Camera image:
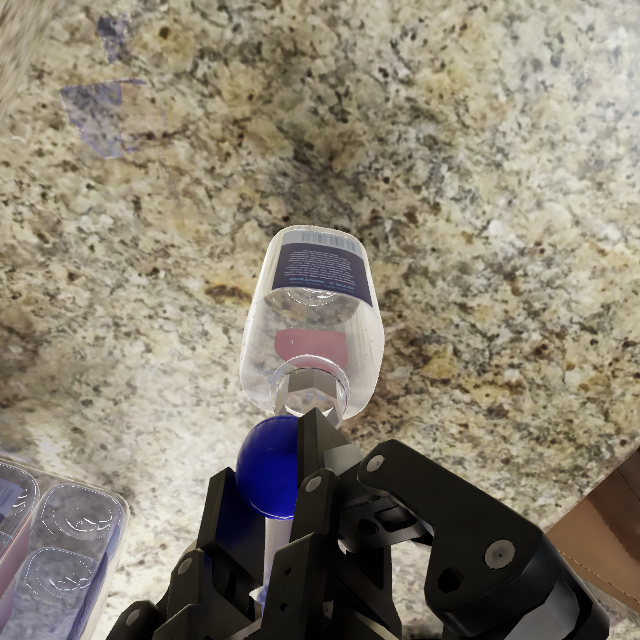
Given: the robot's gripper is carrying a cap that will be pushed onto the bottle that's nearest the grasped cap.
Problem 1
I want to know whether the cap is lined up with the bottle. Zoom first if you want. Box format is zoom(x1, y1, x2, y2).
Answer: zoom(190, 330, 390, 530)
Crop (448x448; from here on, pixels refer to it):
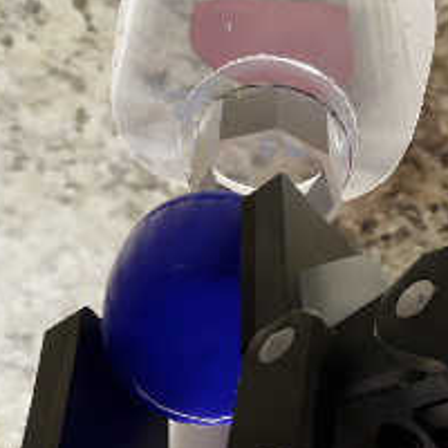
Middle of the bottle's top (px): (266, 196)
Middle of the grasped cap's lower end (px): (217, 278)
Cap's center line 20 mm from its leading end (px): (203, 345)
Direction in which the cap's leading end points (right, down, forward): [0.05, -0.27, 0.96]
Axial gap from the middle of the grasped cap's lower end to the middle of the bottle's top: 25.1 mm
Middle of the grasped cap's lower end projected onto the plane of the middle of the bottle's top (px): (225, 193)
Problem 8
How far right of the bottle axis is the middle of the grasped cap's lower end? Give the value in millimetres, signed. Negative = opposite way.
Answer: -7.1
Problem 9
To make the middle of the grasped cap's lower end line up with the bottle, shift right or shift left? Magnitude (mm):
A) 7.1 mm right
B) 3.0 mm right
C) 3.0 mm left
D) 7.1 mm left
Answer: A
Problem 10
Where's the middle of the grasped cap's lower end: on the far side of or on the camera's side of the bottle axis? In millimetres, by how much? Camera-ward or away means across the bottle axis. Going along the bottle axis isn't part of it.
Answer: Camera's side, 0.1 mm
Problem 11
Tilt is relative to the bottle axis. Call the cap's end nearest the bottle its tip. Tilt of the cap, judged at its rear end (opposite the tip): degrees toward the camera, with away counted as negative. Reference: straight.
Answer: 6°
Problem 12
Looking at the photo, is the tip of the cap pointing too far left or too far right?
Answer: It's pointing too far right.
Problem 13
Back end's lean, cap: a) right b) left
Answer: b
